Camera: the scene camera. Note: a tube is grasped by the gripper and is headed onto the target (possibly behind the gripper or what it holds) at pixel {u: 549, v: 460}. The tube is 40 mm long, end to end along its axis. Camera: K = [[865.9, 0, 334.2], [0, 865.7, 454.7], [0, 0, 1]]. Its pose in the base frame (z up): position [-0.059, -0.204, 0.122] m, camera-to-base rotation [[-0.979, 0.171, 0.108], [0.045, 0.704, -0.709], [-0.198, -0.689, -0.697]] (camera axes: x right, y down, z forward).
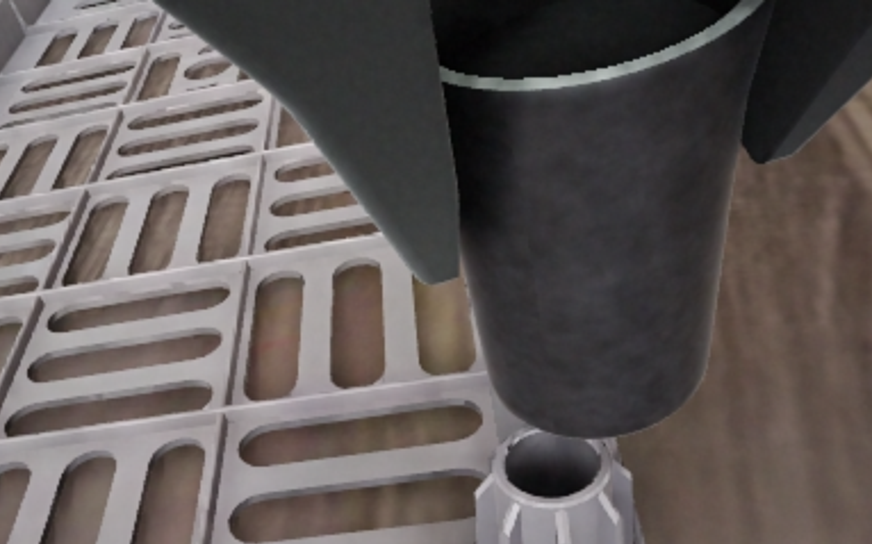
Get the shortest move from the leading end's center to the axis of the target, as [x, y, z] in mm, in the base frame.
[4.9, -1.2, 0.0]

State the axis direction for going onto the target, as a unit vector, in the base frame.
[0.00, 0.00, -1.00]

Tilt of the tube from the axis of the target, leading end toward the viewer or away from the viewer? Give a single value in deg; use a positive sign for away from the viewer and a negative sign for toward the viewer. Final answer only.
+4.3

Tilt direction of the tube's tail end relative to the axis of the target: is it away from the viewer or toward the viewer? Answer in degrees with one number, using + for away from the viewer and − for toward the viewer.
-4.3

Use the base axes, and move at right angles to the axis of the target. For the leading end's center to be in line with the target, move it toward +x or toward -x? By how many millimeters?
+x, 4.9 mm

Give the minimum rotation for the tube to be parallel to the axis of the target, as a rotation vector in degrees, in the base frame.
[4, -4, 0]

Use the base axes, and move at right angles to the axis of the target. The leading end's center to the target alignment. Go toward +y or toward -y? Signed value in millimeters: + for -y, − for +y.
+1.2
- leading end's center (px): (594, 366)
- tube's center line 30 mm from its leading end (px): (581, 111)
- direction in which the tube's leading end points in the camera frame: [0.26, 0.63, 0.73]
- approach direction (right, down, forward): [0.20, 0.69, 0.70]
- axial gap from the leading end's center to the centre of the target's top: 15.0 mm
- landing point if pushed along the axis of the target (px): (593, 461)
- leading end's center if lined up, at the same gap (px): (546, 367)
